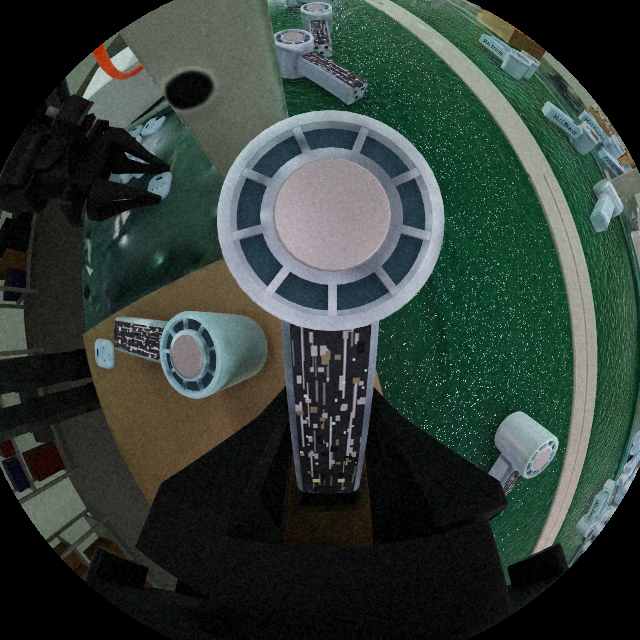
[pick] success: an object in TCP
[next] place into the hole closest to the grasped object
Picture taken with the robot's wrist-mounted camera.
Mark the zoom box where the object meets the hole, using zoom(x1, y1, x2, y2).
zoom(160, 270, 490, 600)
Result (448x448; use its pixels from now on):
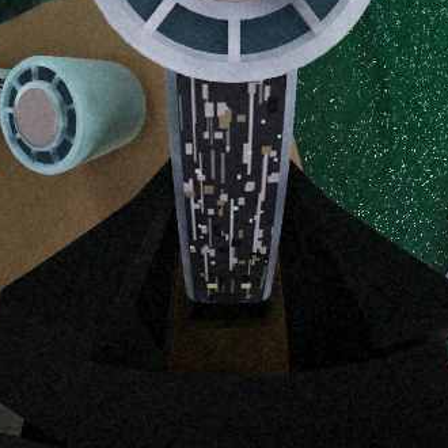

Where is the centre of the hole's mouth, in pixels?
(229, 285)

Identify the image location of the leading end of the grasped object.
(228, 272)

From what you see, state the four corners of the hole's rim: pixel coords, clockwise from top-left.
(190, 255), (266, 253), (274, 317), (184, 319)

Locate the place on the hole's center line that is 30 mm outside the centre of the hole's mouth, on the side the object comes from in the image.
(229, 242)

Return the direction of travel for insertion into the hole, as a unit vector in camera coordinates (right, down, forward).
[0.02, 0.94, 0.34]

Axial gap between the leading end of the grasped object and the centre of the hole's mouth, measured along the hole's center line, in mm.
10.7 mm

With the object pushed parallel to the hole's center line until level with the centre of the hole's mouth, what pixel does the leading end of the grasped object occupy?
(228, 285)

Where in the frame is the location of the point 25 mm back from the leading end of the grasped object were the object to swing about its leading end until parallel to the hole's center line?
(228, 232)

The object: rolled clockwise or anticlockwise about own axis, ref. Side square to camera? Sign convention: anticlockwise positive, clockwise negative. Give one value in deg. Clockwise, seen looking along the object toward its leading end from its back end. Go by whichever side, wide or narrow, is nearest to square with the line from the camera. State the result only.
1.1

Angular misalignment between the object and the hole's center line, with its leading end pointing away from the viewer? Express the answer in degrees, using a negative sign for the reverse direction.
-2.9

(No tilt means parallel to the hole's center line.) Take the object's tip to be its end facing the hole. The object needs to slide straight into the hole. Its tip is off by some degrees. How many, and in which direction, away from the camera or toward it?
2.9 degrees, toward the camera.

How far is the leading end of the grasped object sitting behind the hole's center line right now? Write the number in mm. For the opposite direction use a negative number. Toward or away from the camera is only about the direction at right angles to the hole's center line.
0.0

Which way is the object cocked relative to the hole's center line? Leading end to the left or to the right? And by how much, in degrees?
left, 0.5°
